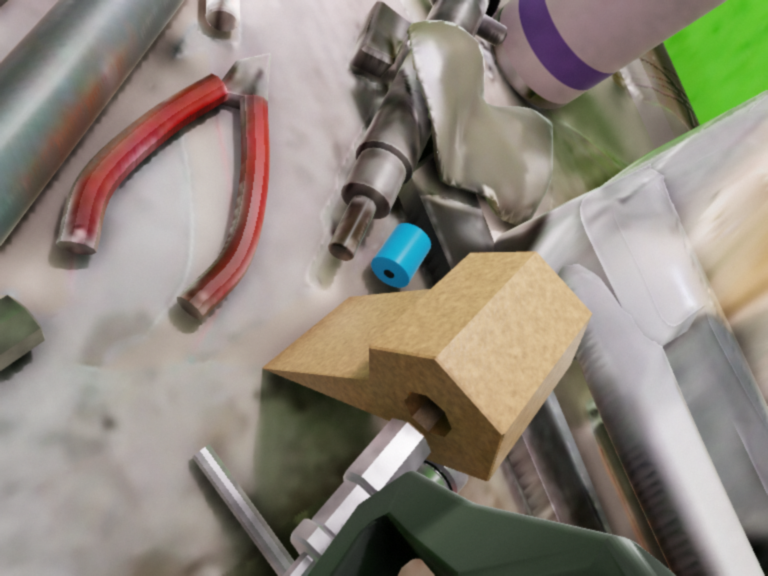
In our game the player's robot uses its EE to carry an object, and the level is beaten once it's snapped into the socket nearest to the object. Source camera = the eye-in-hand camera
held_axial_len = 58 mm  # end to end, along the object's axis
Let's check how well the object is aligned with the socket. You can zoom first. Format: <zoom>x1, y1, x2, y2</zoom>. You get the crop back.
<zoom>230, 296, 510, 576</zoom>
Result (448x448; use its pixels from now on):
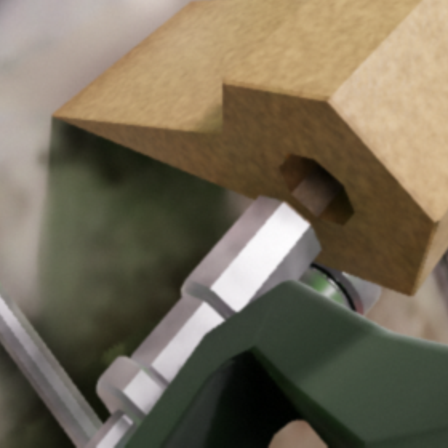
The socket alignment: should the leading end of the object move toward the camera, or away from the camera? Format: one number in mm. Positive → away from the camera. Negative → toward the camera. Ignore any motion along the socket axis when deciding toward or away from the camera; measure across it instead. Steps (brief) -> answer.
Leading end at [288, 224], socket at [315, 189]
Gap along the axis ≈ 5.4 mm
Pushed straight in, it lands at [310, 199]
Its miss has a component of 10.7 px away from the camera
Scale that way ≈ 3.21 px/mm
Offset = 10.7 / 3.21 = 3.3 mm
Answer: -3.3
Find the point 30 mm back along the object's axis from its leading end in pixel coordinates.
[148, 395]
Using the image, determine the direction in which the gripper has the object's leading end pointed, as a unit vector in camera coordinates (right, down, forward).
[0.61, -0.55, 0.57]
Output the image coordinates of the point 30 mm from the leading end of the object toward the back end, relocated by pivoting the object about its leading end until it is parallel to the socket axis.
[143, 390]
